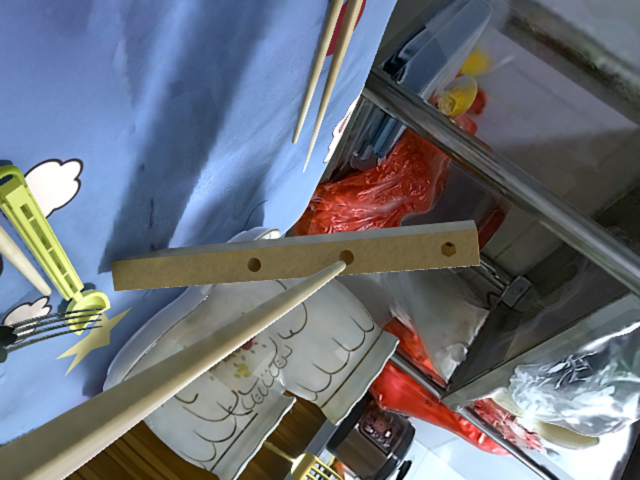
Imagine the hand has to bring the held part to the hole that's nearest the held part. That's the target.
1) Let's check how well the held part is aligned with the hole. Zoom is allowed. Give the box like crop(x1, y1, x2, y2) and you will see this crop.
crop(290, 220, 390, 320)
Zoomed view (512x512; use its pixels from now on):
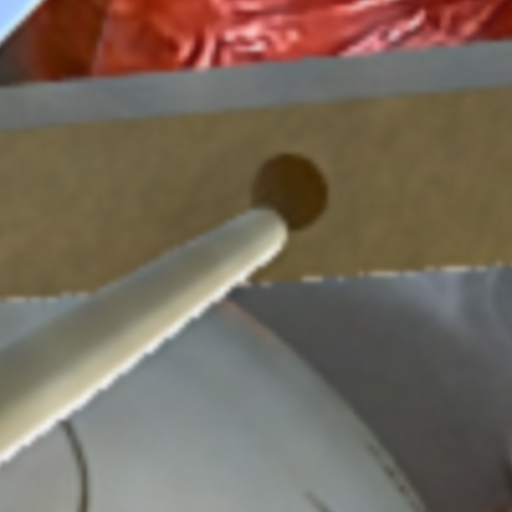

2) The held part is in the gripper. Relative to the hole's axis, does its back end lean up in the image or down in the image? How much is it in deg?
1° down

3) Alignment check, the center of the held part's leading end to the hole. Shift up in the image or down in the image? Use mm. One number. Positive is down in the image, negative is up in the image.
+0.5
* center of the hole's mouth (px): [289, 192]
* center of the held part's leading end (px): [267, 228]
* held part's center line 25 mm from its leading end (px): [175, 287]

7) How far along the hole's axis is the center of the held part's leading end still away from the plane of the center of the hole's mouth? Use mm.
Unclear from nearly end-on: probably 6 to 31 mm. A look from the side would settle it.
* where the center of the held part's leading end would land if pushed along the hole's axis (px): [325, 188]
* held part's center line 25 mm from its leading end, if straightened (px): [193, 280]
